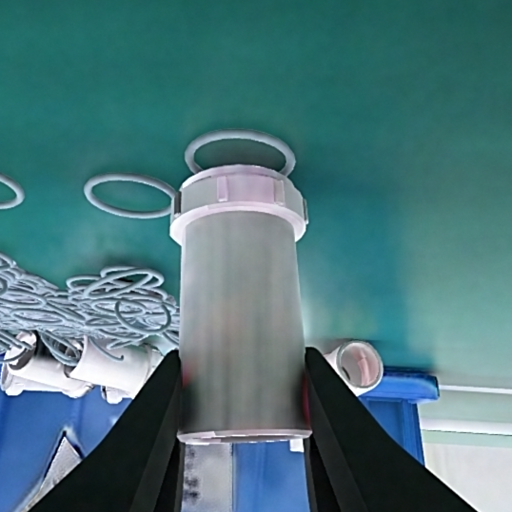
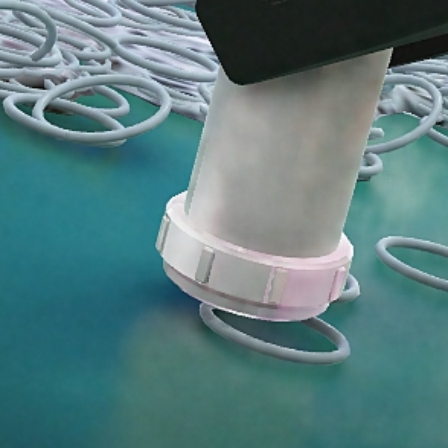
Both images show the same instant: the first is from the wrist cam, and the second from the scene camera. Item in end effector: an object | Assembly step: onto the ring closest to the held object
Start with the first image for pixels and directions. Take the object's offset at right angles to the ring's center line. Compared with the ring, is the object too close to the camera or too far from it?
Too far
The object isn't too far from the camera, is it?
Yes, it is.
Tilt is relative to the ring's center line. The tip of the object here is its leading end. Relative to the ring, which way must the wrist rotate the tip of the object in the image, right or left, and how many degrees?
Right, 5 degrees
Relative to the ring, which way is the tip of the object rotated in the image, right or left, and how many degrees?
Left, 5 degrees
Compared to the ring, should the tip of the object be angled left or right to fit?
Right.
